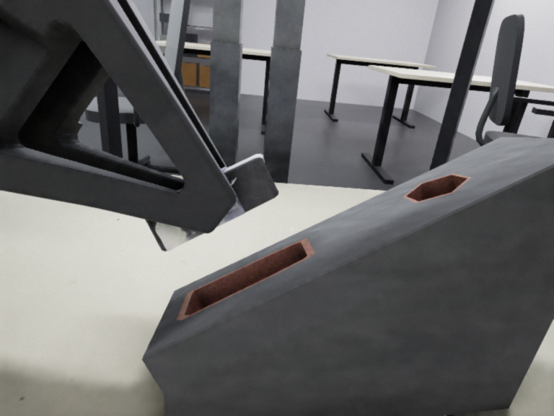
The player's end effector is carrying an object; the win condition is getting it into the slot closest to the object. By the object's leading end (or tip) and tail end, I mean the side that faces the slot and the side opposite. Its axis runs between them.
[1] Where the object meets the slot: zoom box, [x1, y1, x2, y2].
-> [110, 120, 360, 370]
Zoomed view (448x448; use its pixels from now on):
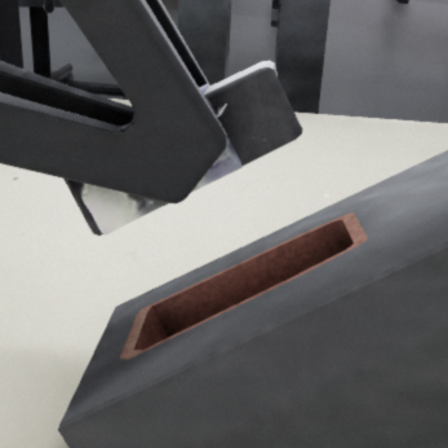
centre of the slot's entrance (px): (244, 280)
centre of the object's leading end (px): (203, 178)
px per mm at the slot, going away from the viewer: 1.8
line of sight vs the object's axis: 79.8°
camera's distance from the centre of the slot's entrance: 12.4 cm
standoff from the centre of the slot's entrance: 18.9 mm
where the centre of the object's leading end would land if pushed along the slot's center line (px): (248, 265)
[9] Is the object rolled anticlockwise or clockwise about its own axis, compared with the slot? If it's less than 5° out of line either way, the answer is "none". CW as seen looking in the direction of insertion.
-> none
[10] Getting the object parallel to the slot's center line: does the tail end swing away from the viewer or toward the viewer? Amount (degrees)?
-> 0.2° away
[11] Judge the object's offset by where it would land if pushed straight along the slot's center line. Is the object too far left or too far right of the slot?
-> right
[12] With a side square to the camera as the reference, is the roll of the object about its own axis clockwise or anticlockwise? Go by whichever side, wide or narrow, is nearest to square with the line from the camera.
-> clockwise
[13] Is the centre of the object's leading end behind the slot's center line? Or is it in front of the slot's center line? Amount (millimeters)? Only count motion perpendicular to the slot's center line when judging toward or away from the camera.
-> 6.5 mm behind
